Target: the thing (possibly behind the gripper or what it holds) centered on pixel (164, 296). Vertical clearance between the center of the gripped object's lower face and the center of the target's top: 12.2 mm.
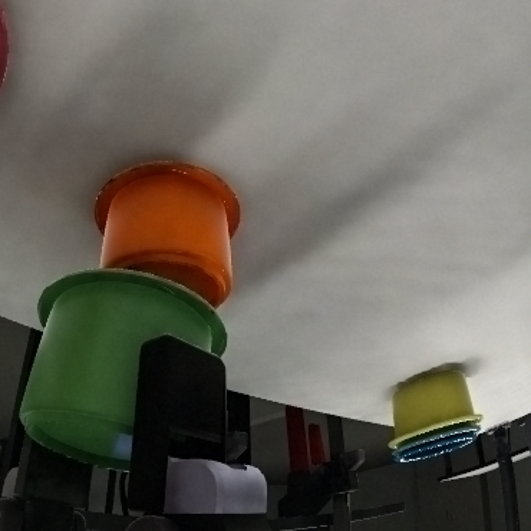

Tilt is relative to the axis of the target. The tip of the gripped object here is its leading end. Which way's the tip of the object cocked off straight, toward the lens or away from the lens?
Away
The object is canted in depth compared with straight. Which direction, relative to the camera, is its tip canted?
Away from the camera
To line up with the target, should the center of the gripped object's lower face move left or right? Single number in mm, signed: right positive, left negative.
9.3
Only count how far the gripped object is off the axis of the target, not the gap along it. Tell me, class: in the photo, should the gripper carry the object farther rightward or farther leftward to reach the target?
It should carry it farther rightward.
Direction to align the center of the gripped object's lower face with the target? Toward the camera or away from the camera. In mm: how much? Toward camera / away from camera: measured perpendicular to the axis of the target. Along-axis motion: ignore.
away, 0.7 mm
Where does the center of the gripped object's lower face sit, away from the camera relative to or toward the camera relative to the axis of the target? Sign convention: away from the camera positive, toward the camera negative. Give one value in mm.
-0.7
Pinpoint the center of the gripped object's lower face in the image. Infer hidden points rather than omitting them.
[131, 328]
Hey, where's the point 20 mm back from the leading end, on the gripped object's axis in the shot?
[116, 391]
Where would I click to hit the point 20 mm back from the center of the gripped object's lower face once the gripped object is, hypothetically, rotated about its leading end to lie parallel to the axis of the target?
[125, 394]
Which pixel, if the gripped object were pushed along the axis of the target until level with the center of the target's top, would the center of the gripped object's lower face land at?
[134, 293]
